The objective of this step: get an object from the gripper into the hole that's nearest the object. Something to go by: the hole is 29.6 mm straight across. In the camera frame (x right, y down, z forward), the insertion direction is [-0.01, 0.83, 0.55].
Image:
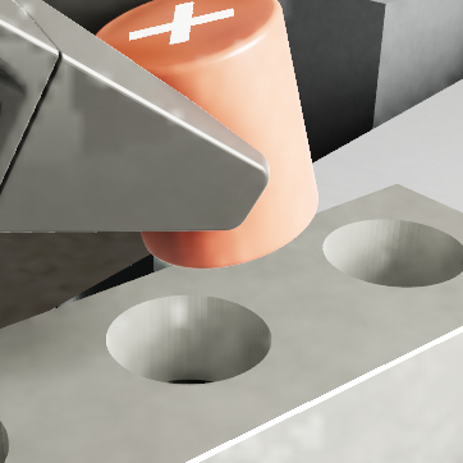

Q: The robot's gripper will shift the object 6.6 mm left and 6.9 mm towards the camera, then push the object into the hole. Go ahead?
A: No. That move goes the wrong way. Swing the object's top 13 degrees right and 5 degrees away from the camera, pivoting on its lower end. Shift the object 6.6 mm left and 6.9 mm away from the camera. Then push it straight in.
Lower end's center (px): [230, 219]
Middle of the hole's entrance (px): [188, 336]
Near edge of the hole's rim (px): [186, 384]
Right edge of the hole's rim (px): [272, 338]
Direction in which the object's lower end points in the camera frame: [0.22, 0.76, 0.61]
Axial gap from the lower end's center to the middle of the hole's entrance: 26.6 mm
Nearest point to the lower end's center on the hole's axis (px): [190, 200]
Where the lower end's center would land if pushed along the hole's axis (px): [226, 358]
